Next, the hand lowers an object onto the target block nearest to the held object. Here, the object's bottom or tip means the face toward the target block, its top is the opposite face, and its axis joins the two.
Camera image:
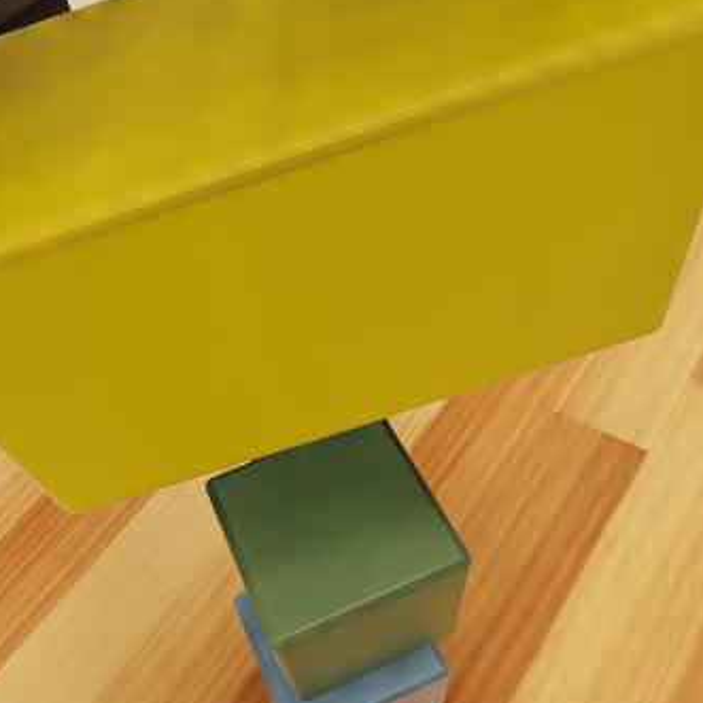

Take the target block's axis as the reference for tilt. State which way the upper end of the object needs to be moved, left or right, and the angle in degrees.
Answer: Right, 5 degrees
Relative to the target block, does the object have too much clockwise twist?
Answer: Yes.
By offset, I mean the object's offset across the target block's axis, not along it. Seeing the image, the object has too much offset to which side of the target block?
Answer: The right
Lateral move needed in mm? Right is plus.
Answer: -3.3 mm
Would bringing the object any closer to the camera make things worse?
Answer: No
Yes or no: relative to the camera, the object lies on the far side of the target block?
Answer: Yes
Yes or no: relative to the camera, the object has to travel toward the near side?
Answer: Yes
